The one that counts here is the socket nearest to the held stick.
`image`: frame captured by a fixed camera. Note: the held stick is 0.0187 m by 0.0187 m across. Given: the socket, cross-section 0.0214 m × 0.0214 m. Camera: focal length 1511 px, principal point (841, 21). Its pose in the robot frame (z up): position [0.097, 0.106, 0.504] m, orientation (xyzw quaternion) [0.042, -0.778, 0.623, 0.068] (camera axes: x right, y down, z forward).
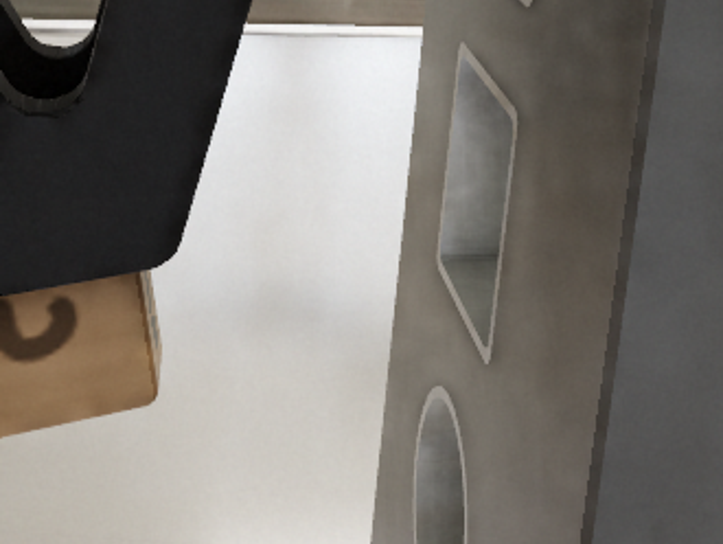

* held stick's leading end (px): (146, 275)
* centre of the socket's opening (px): (473, 195)
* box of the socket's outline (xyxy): [439, 52, 514, 353]
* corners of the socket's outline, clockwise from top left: (461, 52), (514, 121), (487, 353), (439, 257)
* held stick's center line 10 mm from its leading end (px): (17, 299)
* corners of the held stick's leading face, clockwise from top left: (134, 160), (164, 357), (160, 406), (125, 181)
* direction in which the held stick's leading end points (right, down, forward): [0.91, -0.14, 0.39]
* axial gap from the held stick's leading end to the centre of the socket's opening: 27 mm
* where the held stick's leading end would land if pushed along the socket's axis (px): (458, 267)

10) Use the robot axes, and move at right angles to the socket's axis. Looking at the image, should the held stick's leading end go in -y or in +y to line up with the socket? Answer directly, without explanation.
+y

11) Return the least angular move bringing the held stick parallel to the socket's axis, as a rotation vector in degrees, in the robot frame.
[5, -10, 1]

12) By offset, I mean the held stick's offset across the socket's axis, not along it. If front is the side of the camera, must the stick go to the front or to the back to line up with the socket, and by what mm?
To the front, 5 mm.

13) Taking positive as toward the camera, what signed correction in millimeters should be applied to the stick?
+5 mm

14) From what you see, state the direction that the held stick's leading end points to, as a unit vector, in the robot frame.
[-0.90, -0.39, 0.19]

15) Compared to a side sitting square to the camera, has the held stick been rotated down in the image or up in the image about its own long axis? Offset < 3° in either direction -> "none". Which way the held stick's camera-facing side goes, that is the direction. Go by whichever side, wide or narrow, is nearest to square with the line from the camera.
down

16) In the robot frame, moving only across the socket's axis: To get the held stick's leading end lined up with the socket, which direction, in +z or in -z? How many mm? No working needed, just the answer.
8 mm +z

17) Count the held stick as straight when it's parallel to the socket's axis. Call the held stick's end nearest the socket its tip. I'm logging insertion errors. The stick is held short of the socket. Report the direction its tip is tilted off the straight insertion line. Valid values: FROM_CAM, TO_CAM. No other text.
TO_CAM

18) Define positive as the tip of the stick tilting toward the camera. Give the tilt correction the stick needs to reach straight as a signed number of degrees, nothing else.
-5

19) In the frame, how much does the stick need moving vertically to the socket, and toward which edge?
7 mm, toward the top edge

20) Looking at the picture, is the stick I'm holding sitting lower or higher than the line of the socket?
lower

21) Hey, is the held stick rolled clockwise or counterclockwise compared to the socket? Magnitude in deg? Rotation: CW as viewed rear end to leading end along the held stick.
15° counterclockwise

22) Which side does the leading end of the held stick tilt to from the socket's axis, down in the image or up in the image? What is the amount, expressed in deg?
10° up

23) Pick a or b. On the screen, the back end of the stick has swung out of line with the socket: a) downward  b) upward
a

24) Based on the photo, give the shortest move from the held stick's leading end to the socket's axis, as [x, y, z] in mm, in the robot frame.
[-1.0, 2.2, 8.2]
